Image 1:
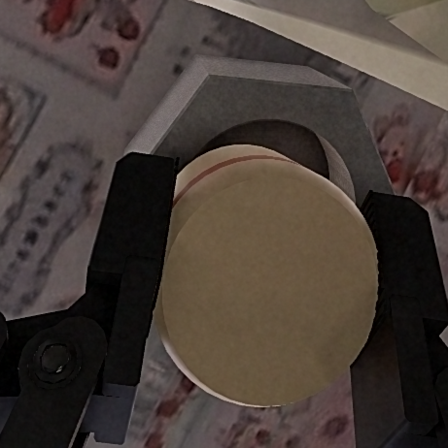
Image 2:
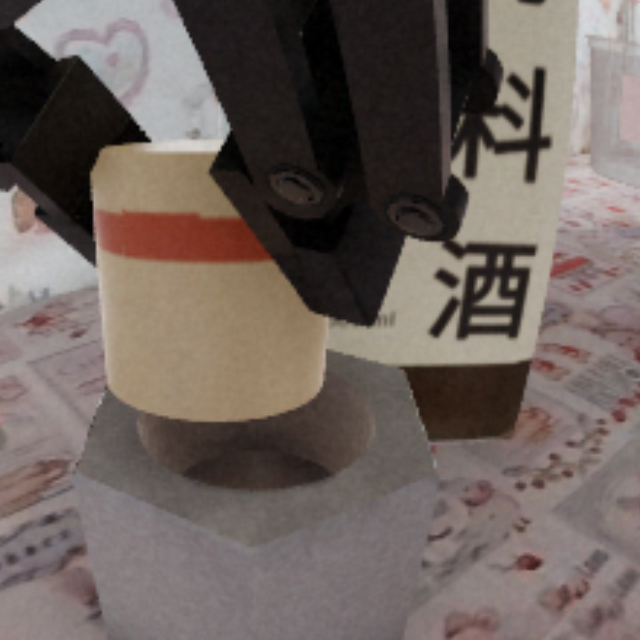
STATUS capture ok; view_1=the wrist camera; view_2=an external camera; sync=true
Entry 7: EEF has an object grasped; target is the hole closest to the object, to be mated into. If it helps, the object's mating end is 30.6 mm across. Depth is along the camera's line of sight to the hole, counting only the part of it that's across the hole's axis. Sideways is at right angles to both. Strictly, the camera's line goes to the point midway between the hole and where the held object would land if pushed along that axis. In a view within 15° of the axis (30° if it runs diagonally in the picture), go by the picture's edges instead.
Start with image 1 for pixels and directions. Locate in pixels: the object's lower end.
(241, 232)
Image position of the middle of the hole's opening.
(266, 210)
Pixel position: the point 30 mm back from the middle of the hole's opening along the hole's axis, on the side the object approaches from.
(303, 281)
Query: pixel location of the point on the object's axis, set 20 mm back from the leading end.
(258, 264)
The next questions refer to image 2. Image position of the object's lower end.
(215, 373)
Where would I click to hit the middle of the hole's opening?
(256, 414)
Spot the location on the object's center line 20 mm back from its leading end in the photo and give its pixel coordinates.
(213, 230)
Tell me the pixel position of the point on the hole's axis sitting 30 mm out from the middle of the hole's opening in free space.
(251, 207)
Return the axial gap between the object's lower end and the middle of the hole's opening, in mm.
6.3
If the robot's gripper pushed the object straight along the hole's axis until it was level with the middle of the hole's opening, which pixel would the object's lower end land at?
(217, 411)
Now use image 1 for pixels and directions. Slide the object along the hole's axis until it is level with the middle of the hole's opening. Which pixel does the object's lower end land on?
(237, 219)
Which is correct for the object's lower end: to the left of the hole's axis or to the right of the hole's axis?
left
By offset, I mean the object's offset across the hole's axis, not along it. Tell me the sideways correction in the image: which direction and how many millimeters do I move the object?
Right, 5.6 mm
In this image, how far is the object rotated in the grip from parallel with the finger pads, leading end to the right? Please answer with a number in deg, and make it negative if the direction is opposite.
0
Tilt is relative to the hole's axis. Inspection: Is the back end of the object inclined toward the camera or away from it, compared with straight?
The back end is inclined 7° toward the camera.
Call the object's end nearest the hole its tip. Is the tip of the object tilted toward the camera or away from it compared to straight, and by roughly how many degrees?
Away from the camera, 7°
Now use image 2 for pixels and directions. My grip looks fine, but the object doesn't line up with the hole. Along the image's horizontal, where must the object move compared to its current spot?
To the right of it.
